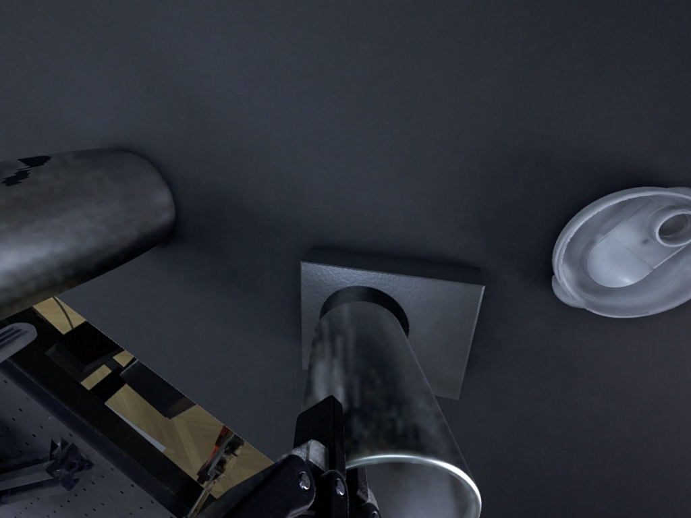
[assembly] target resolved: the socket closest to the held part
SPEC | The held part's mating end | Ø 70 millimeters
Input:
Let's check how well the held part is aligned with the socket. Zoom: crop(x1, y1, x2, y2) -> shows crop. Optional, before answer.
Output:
crop(140, 110, 530, 500)
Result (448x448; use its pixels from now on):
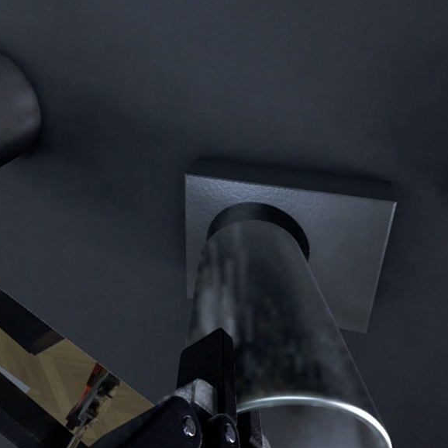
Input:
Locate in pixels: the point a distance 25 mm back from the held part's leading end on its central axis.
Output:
[253, 288]
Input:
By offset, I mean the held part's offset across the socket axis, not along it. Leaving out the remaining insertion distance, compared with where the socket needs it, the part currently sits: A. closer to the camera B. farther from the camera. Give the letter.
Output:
B
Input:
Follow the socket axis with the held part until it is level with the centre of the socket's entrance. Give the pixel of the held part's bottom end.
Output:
[252, 254]
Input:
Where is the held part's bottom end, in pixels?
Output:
[250, 262]
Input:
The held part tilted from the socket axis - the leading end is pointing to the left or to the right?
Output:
Left
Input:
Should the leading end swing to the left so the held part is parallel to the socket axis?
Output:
No
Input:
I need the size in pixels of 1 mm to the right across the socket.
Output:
1.5
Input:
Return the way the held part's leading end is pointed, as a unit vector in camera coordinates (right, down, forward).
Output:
[-0.06, -0.42, 0.91]
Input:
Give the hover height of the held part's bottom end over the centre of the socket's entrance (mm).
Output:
9.4
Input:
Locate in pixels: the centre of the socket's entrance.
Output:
[256, 248]
